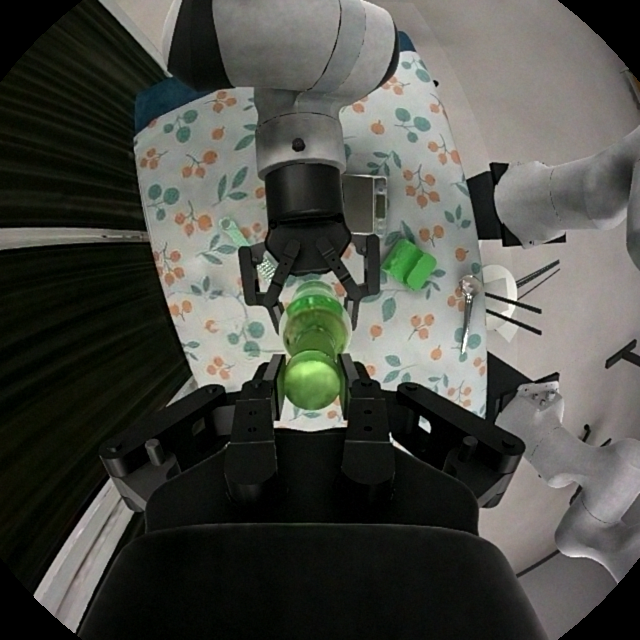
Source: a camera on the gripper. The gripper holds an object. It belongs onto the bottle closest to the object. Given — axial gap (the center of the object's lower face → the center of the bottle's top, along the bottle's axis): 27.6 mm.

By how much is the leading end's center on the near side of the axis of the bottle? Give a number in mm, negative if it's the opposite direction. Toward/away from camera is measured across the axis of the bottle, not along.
0
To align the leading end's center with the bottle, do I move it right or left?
right
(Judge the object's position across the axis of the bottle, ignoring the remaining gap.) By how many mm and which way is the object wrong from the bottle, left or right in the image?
2 mm left
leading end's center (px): (311, 373)
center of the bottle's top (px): (315, 355)
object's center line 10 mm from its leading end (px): (311, 381)
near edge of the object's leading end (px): (312, 348)
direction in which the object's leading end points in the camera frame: [-0.03, -0.24, 0.97]
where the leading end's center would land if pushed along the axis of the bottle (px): (312, 355)
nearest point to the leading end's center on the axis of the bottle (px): (315, 373)
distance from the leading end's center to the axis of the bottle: 2 mm
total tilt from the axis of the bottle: 1 degree
